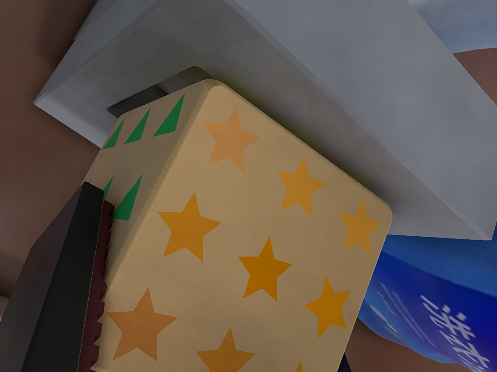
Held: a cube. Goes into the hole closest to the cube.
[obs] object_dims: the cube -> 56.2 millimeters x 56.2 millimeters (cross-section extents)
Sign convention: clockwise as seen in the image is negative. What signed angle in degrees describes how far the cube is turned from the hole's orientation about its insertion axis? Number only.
2
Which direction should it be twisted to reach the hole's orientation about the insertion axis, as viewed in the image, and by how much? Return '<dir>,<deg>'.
clockwise,2
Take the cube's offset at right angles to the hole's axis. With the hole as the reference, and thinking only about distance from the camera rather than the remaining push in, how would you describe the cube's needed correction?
Further from the camera
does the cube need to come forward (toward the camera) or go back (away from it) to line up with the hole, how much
back, 10.2 mm
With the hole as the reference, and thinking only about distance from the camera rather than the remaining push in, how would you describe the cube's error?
Closer to the camera than the target
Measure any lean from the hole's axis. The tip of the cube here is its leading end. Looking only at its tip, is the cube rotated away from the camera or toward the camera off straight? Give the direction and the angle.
Toward the camera, 4°
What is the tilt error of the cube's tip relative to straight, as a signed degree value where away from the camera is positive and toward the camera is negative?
-4°
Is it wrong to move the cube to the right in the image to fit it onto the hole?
Yes
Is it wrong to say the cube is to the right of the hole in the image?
No
